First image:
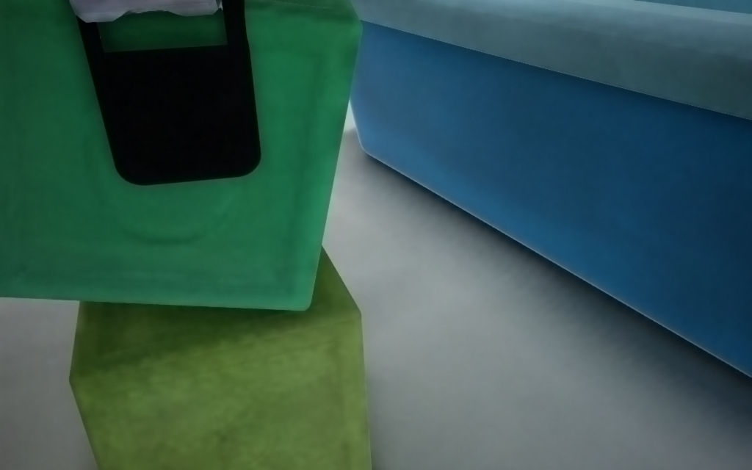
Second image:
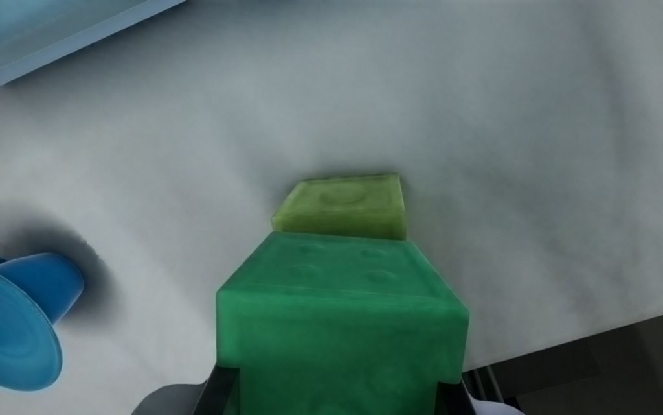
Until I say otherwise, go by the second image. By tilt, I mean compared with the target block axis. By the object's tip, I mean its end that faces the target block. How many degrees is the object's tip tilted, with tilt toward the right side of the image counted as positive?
-4°
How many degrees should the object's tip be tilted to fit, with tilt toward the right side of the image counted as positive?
4°
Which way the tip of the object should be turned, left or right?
It should be turned to the right.
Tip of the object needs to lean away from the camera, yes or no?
No
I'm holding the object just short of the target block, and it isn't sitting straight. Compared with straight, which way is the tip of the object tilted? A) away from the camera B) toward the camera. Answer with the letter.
A
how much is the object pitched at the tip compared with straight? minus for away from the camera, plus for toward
-13°
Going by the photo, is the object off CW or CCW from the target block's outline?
It's off 10° CW.
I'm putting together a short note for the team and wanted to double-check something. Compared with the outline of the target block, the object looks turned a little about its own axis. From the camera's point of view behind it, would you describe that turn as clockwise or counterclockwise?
Clockwise
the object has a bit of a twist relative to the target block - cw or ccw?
cw
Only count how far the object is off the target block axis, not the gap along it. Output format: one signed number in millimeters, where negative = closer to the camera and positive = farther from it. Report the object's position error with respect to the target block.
5.1
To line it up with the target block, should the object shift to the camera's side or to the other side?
the camera's side
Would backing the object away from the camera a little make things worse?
Yes
